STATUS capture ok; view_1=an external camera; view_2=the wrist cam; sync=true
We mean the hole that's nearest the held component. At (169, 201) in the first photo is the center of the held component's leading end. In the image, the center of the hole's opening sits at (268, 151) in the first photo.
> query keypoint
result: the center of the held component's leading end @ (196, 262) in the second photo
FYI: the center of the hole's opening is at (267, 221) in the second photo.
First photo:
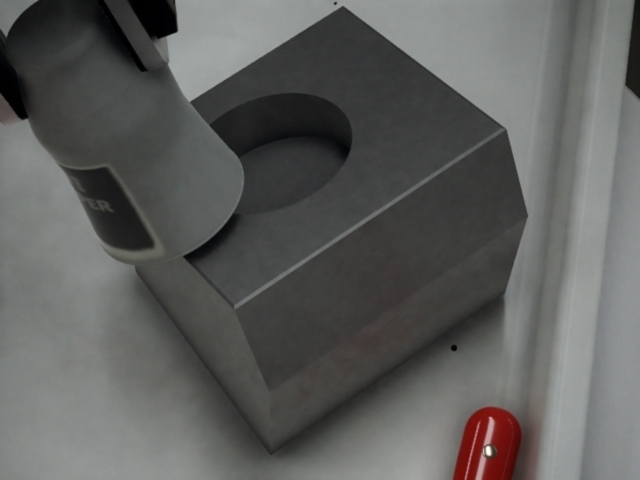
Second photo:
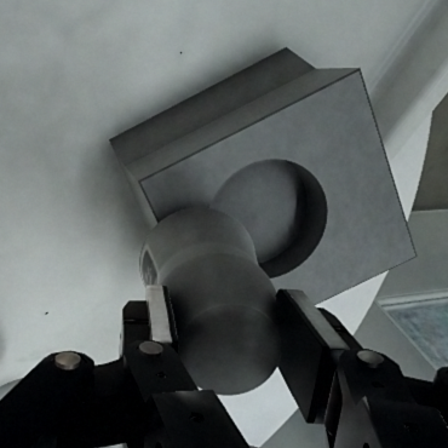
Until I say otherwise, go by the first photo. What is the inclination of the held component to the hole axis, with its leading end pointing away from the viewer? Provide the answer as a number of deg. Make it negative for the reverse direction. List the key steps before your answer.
If it were straight, the held component would be seen about 50° from end-on
It's seen about 50° from end-on
Its back end leans 50 - 50 = 0°
=> 0
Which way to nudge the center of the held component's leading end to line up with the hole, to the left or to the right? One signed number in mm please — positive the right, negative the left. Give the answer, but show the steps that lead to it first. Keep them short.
Leading end at (169, 201), hole at (268, 151)
Gap along the axis ≈ 4.7 mm
Pushed straight in, it lands at (174, 213)
Its miss has a component of 109.7 px to the left
Scale that way ≈ 3.57 px/mm
Offset = 109.7 / 3.57 = 30.7 mm
=> 30.7
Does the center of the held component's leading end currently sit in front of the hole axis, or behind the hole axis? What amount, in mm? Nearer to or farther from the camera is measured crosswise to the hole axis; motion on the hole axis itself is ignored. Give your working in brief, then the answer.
The first photo: leading end at (169, 201), hole at (268, 151)
The second photo: leading end at (196, 262), hole at (267, 221)
Let g be the gap along the axis, d the offset away from the first photo's camera, and s the offset to the right in the first photo
s ≈ -30.7 mm
In the first photo it looks -3.3 mm out along the axis: 0.76 g + 0.64 d + 0.02 s = -3.3
In the second photo it looks -12.3 mm out along the axis: 0.45 g - 0.6 d + 0.66 s = -12.3
Solving: g = 4.7 mm, d = -9.8 mm
=> In front, 9.8 mm
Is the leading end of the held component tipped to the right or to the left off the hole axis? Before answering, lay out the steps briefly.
Leading end at (169, 201)
50 mm back along its center line: (87, 78)
If it were straight, that would be at (110, 65)
The difference has a component of 26.2 px to the left
At about 3.89 px/mm, that's 26.2 / 3.89 = 6.7 mm
Its back end leans asin(6.7 / 50) = 8° that way, so its leading end points to the right
=> Right
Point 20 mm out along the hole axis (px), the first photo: (248, 99)
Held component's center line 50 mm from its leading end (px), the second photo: (218, 322)
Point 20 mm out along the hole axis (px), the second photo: (288, 235)
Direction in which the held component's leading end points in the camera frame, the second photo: [0.05, -0.35, 0.93]
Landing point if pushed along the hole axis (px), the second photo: (193, 259)
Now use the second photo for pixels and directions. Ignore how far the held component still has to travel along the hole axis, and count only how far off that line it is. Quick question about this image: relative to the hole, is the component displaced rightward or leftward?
It's displaced leftward.
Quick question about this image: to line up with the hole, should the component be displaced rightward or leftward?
It should be displaced rightward.
